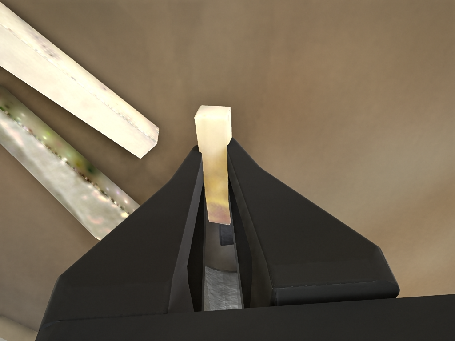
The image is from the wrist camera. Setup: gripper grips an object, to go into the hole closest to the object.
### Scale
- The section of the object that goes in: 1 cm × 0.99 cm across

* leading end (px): x=221, y=217
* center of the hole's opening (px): x=234, y=232
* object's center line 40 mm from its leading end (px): x=215, y=129
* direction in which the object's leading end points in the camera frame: [0.04, 0.84, 0.55]
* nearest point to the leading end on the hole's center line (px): x=232, y=211
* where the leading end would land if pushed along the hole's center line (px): x=223, y=238
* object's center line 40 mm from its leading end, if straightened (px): x=214, y=130
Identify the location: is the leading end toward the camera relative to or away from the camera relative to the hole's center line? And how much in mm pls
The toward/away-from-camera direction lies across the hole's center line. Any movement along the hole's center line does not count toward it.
toward, 3.1 mm
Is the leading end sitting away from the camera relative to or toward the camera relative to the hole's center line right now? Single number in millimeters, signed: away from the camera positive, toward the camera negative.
-3.1
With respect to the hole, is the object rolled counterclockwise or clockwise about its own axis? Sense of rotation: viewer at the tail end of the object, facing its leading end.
clockwise
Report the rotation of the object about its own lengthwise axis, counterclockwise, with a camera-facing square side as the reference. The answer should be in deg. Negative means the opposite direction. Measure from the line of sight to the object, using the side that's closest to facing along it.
-12
